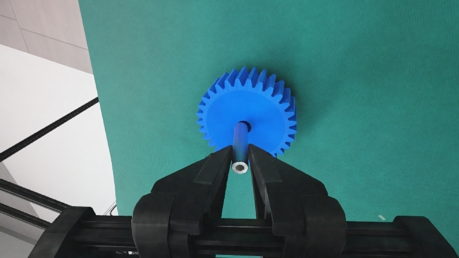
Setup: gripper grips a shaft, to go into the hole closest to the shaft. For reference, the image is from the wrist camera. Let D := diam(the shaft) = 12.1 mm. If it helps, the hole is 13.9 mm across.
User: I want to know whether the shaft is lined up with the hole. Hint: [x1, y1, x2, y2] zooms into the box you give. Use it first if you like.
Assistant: [200, 100, 300, 200]
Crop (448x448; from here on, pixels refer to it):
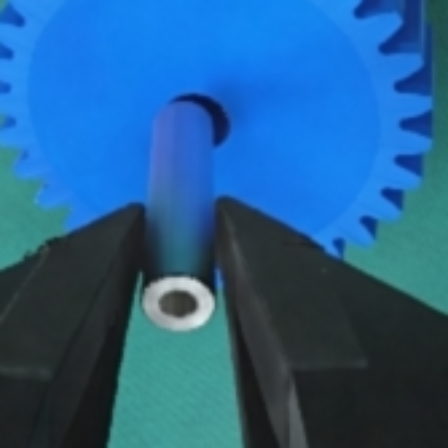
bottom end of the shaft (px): (183, 125)
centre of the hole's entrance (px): (196, 122)
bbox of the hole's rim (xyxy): [164, 95, 228, 149]
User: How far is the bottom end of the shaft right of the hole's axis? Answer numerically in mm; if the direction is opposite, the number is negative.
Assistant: -2.4
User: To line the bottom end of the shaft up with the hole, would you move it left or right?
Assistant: right
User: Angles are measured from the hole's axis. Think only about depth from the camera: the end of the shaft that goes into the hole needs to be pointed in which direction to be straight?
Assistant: Toward the camera
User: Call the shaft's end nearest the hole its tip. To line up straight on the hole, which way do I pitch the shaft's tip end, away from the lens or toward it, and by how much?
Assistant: Toward the lens, 6°
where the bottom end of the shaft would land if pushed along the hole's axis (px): (192, 101)
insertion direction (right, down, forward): [0.25, -0.56, 0.79]
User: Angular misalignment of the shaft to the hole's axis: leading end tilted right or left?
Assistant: left
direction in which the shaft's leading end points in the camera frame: [0.06, -0.53, 0.84]
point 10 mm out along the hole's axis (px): (186, 149)
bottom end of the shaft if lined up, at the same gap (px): (187, 147)
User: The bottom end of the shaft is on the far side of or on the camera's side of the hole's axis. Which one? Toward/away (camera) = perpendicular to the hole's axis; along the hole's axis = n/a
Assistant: camera's side
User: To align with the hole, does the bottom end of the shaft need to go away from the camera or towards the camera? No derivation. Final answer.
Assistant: away
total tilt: 11 degrees
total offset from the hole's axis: 5.5 mm
